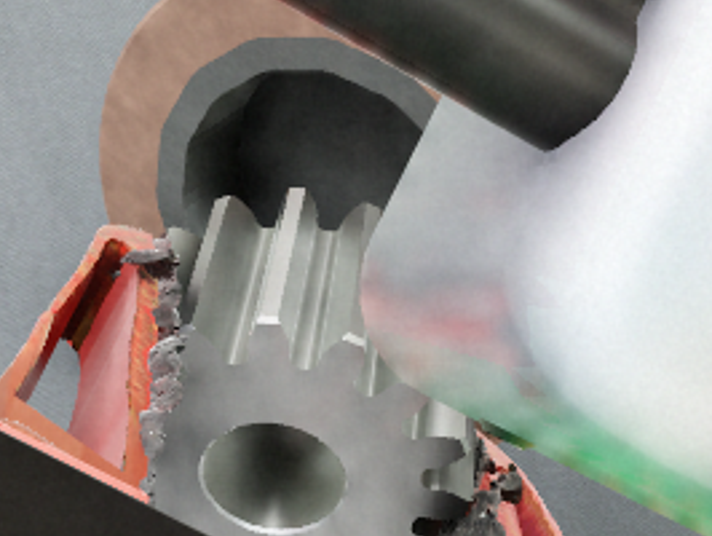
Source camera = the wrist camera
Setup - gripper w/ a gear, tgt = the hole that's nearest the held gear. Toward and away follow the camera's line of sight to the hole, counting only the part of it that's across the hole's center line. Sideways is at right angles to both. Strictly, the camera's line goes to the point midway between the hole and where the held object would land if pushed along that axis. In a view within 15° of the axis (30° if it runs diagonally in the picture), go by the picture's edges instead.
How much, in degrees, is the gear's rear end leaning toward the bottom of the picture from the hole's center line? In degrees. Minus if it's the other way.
21

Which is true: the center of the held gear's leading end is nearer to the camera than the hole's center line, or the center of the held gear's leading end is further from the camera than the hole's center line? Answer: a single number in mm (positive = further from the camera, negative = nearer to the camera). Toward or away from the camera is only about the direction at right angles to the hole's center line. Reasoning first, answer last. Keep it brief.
Leading end at (300, 335), hole at (322, 228)
Gap along the axis ≈ 20.2 mm
Pushed straight in, it lands at (374, 264)
Its miss has a component of 15.0 px nearer to the camera
Scale that way ≈ 5.89 px/mm
Offset = 15.0 / 5.89 = 2.5 mm
Final answer: -2.5

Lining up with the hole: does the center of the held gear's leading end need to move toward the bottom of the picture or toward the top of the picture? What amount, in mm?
Up, 8.2 mm

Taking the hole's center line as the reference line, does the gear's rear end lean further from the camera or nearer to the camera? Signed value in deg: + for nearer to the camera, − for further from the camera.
11
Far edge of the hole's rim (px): (233, 312)
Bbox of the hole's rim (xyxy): [182, 70, 476, 375]
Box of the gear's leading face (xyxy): [129, 185, 474, 465]
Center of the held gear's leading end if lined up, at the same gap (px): (244, 295)
